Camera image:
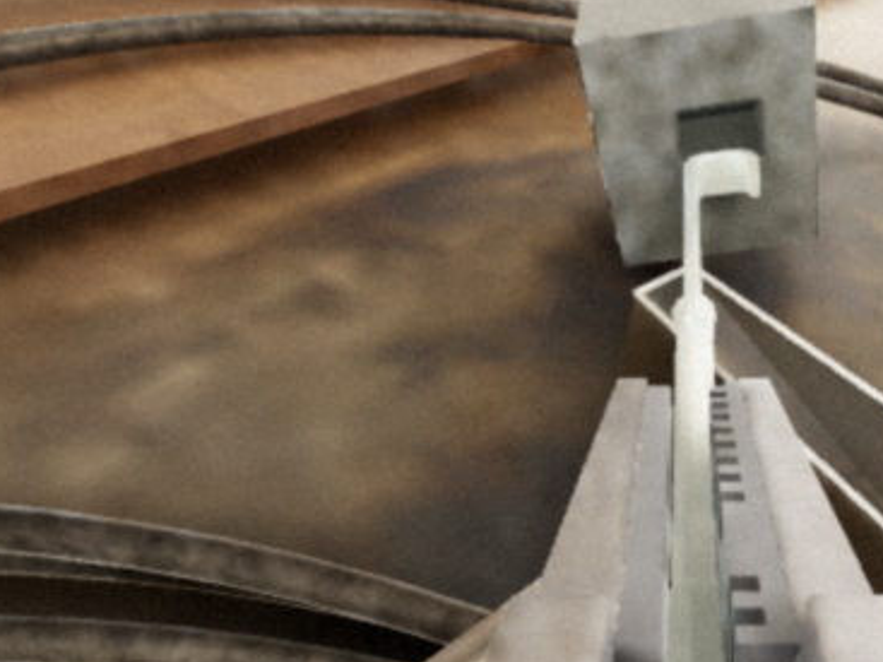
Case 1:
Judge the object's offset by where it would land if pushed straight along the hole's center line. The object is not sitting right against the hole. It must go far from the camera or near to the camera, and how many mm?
Near to the camera, by 6.5 mm.

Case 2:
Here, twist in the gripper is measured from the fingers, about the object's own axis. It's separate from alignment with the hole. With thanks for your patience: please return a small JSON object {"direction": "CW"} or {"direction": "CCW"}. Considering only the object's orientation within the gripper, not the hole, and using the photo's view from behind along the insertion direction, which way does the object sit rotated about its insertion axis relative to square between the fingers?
{"direction": "CCW"}

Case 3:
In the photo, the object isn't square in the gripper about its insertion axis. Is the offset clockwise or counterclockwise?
Counterclockwise

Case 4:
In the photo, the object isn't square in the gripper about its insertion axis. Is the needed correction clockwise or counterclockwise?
Clockwise

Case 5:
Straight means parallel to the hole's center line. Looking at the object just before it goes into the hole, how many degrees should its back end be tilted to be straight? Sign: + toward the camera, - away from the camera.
-8°
